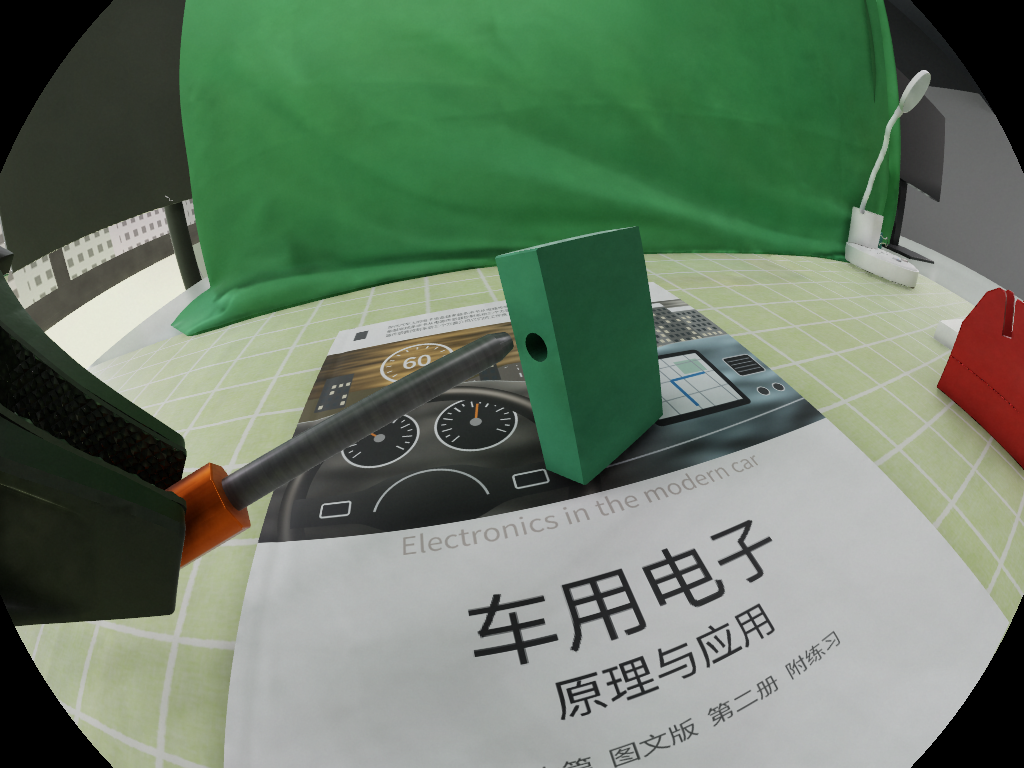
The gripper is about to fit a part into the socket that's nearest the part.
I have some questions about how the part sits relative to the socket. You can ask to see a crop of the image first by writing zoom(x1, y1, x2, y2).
zoom(380, 220, 600, 440)
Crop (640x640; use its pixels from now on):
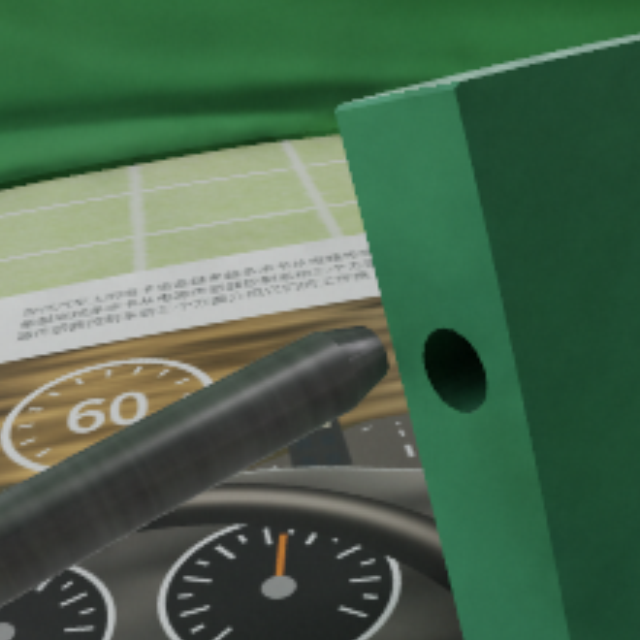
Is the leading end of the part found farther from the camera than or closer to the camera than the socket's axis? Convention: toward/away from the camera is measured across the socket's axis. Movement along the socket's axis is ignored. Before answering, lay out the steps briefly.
Leading end at (370, 351), socket at (454, 371)
Gap along the axis ≈ 7.0 mm
Pushed straight in, it lands at (440, 319)
Its miss has a component of 9.7 px closer to the camera
Scale that way ≈ 8.38 px/mm
Offset = 9.7 / 8.38 = 1.2 mm
Answer: Closer
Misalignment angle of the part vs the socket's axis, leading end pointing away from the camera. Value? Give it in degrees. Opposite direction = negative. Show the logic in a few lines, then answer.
Leading end at (370, 351)
20 mm back along its center line: (126, 481)
If it were straight, that would be at (125, 464)
The difference has a component of 7.8 px farther from the camera
At about 5.69 px/mm, that's 7.8 / 5.69 = 1.4 mm
Its back end leans asin(1.4 / 20) = 4° that way, so its leading end points closer to the camera
Answer: -4
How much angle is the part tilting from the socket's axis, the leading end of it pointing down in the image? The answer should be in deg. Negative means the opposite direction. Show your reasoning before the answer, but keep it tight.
Leading end at (370, 351)
20 mm back along its center line: (126, 481)
If it were straight, that would be at (125, 464)
The difference has a component of 14.2 px down in the image
At about 16.15 px/mm, that's 14.2 / 16.15 = 0.9 mm
Its back end leans asin(0.9 / 20) = 3° that way, so its leading end points up in the image
Answer: -3
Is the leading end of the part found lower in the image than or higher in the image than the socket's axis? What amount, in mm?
3.9 mm higher
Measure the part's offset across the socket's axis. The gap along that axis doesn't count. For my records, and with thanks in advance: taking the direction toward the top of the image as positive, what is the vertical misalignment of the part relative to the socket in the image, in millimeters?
+3.9 mm
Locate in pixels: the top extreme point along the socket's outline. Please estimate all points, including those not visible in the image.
(435, 330)
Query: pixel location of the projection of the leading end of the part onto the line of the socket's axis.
(385, 405)
